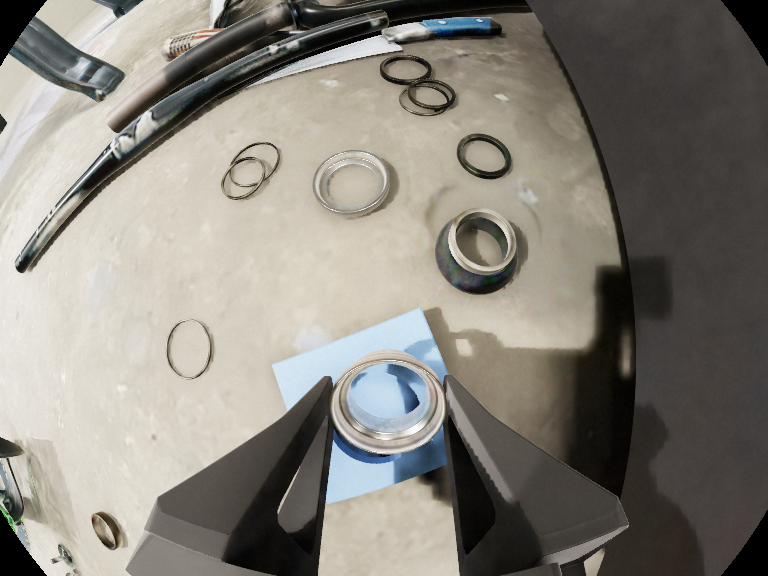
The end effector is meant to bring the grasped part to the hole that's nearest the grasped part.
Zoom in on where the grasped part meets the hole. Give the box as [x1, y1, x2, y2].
[240, 190, 550, 500]
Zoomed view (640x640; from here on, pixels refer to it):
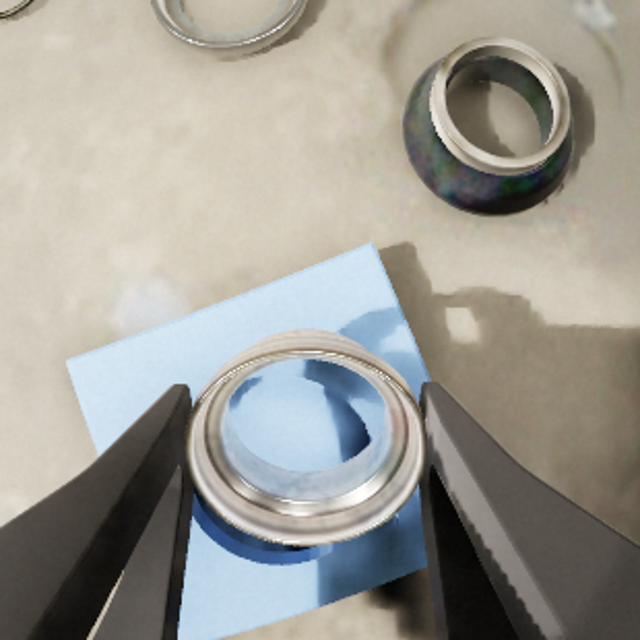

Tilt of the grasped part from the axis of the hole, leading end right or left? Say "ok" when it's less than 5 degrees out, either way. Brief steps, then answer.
Leading end at [306, 407]
10 mm back along its center line: [306, 434]
If it were straight, that would be at [305, 411]
The difference has a component of 0.5 px right
At about 5.63 px/mm, that's 0.5 / 5.63 = 0.1 mm
Its back end leans asin(0.1 / 10) = 1° that way, so its leading end points left
Final answer: ok

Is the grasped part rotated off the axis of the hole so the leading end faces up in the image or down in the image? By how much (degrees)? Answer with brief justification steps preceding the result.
Leading end at [306, 407]
10 mm back along its center line: [306, 434]
If it were straight, that would be at [305, 411]
The difference has a component of 24.3 px down in the image
At about 5.49 px/mm, that's 24.3 / 5.49 = 4.4 mm
Its back end leans asin(4.4 / 10) = 26° that way, so its leading end points up in the image
Final answer: up, 26 degrees

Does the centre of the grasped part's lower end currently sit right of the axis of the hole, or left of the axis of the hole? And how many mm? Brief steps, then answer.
Leading end at [306, 407], hole at [277, 472]
Gap along the axis ≈ 18.9 mm
Pushed straight in, it lands at [308, 401]
Its miss has a component of 30.4 px right
Scale that way ≈ 4.5 px/mm
Offset = 30.4 / 4.5 = 6.8 mm
Final answer: right, 6.8 mm

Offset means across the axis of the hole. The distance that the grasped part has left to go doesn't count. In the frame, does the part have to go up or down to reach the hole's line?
It has to go down in the frame.
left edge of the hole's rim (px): [179, 469]
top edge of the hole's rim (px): [277, 374]
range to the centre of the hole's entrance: 14.5 cm
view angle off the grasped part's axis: 30 degrees
